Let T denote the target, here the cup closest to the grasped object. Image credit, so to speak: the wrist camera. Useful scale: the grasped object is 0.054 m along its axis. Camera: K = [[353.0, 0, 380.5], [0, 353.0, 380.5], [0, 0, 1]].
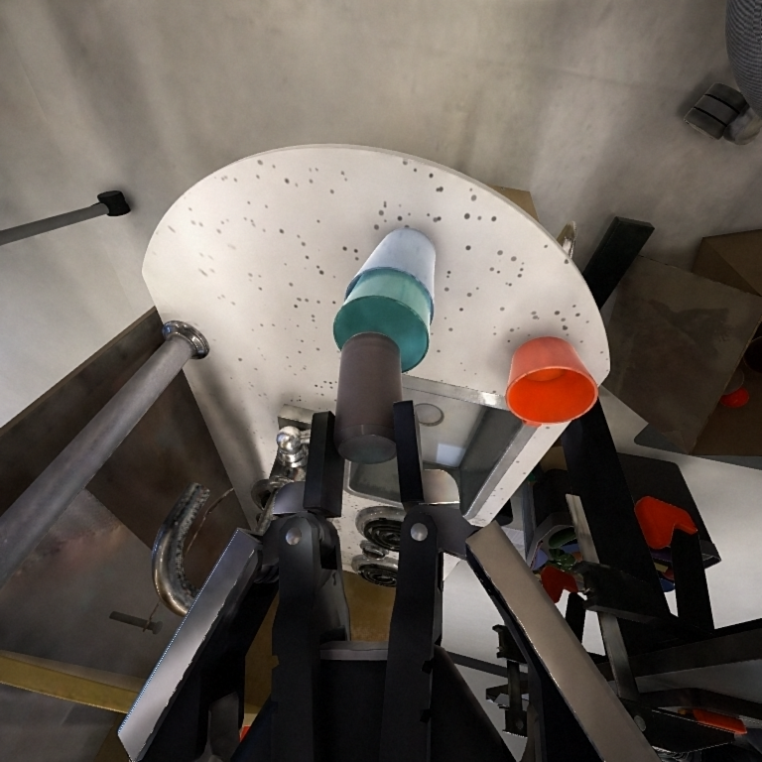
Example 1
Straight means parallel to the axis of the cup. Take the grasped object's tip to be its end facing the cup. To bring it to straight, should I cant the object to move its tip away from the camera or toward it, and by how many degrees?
Tip away from the camera, 3°
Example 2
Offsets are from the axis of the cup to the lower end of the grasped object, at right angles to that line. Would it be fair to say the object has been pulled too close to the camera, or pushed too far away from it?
pushed
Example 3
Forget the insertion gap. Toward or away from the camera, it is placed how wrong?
Too far away from the camera
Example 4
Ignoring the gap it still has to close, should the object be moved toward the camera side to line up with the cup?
Yes
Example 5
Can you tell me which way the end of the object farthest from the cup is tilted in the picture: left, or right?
Right
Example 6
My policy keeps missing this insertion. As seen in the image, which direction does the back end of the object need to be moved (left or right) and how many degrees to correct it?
Left, 13 degrees
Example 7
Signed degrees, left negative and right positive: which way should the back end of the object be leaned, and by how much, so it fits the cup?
-13°
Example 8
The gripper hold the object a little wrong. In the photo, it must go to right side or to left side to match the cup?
Right side
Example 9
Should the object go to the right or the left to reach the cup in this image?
The right
